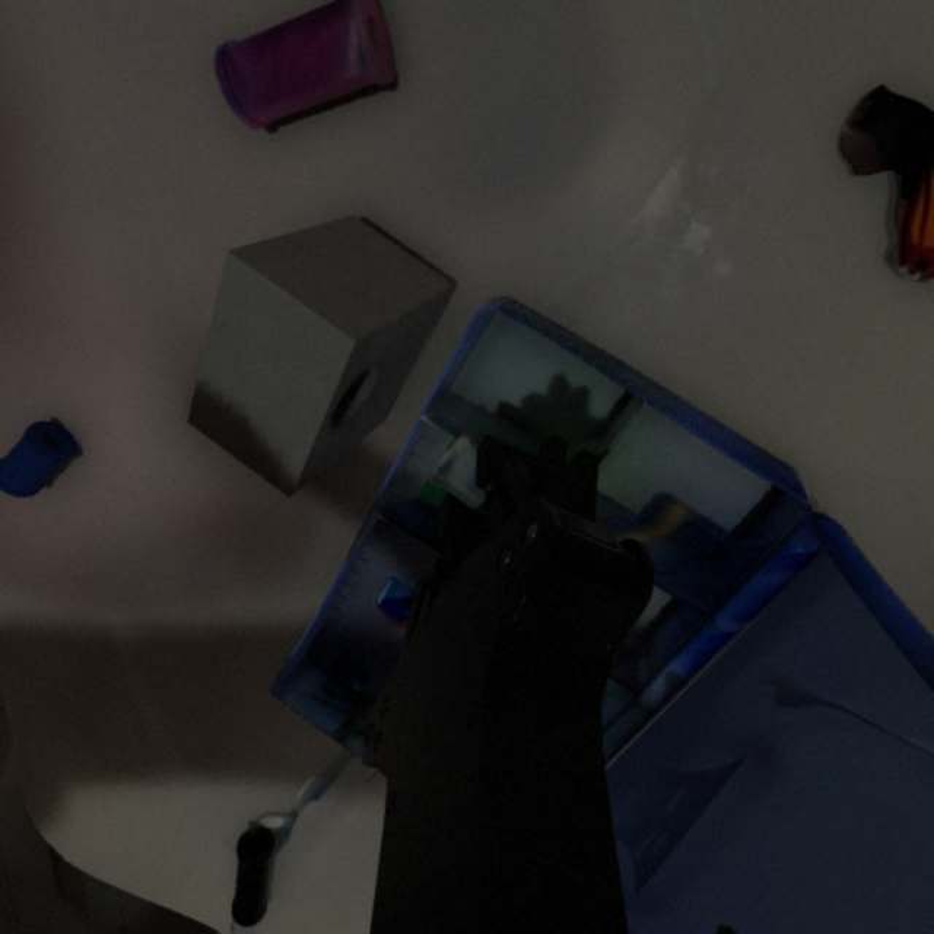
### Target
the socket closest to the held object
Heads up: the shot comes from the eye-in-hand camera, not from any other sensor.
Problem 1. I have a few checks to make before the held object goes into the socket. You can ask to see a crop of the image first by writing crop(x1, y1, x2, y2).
crop(300, 340, 510, 550)
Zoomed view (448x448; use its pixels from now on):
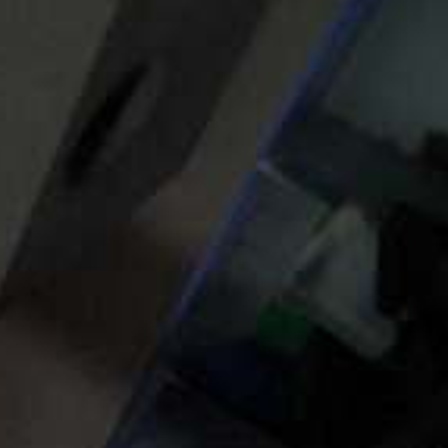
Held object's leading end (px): (314, 248)
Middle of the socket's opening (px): (117, 121)
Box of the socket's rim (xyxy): [65, 53, 168, 188]
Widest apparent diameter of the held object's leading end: 130 px
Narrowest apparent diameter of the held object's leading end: 12 px
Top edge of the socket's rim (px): (165, 55)
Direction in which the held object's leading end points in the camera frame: [-0.82, -0.57, 0.06]
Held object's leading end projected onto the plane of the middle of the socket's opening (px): (129, 116)

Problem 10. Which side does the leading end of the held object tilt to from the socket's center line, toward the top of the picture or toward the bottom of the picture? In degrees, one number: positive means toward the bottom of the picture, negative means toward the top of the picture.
1

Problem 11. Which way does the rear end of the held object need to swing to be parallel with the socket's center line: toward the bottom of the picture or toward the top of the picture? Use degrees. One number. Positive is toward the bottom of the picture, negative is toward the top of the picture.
1

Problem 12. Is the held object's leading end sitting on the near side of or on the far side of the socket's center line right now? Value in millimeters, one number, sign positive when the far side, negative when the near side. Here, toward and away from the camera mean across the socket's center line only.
3

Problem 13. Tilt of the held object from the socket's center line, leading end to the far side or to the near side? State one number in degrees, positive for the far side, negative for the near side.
-1

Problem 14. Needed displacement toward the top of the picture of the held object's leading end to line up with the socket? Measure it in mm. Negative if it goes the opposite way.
-2

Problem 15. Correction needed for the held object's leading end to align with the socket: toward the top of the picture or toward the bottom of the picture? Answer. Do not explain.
Down
